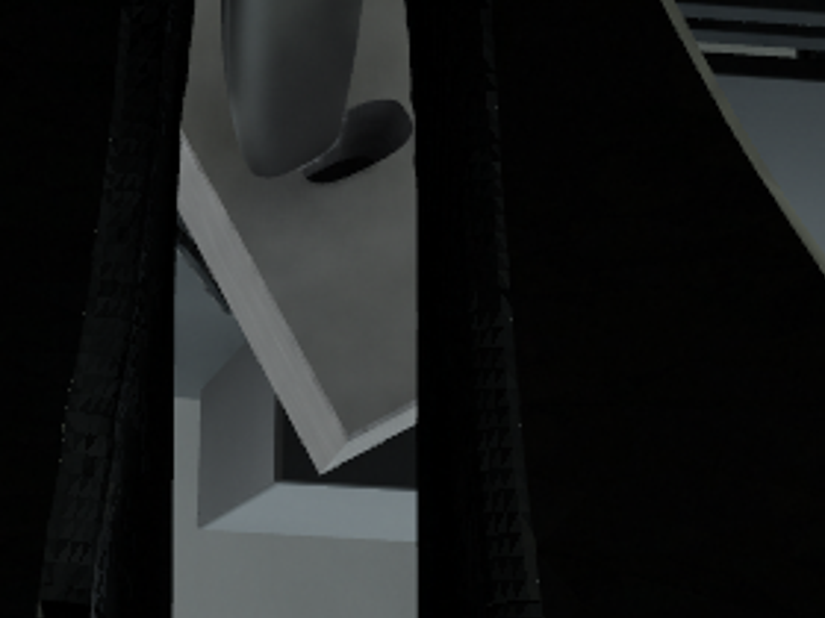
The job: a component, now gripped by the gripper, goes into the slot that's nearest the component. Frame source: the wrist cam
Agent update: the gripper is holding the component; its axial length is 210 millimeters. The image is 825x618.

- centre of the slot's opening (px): [353, 140]
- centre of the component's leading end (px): [291, 146]
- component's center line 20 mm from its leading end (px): [291, 94]
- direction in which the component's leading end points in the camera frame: [0.09, 0.33, 0.94]
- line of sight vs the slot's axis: 15°
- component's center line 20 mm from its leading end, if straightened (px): [306, 94]
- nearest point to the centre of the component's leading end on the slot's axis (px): [358, 128]
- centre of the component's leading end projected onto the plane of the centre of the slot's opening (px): [287, 158]
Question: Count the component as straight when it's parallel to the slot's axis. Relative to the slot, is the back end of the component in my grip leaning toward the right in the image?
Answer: No
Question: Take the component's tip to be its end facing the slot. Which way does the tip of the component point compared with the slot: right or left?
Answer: Right
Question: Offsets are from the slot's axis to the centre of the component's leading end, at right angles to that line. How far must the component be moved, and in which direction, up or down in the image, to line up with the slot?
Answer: 2 mm up
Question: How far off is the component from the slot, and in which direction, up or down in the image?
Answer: 2 mm down
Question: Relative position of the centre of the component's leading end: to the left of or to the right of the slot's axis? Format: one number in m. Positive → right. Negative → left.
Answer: -0.007
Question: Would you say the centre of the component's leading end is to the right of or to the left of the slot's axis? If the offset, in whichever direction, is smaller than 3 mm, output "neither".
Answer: left
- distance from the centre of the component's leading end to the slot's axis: 0.007 m
